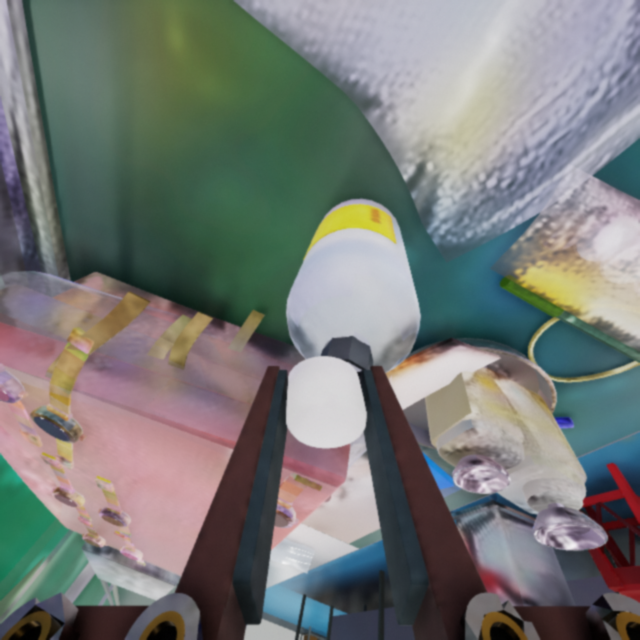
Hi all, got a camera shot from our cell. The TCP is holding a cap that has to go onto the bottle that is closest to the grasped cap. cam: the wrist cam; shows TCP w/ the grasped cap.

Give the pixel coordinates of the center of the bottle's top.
(342, 380)
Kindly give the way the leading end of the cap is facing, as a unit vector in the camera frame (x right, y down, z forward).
[-0.01, -0.56, 0.83]
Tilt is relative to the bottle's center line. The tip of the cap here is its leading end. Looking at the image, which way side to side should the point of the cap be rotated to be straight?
Right
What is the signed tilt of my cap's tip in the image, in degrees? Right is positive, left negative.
-12°
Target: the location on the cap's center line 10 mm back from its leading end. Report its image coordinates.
(323, 404)
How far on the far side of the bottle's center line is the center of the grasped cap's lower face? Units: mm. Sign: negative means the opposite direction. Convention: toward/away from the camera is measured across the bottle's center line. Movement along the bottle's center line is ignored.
-1.8
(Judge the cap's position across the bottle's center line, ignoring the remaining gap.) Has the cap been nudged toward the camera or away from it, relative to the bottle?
Toward it
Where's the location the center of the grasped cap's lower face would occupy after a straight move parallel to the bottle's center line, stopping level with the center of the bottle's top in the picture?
(325, 372)
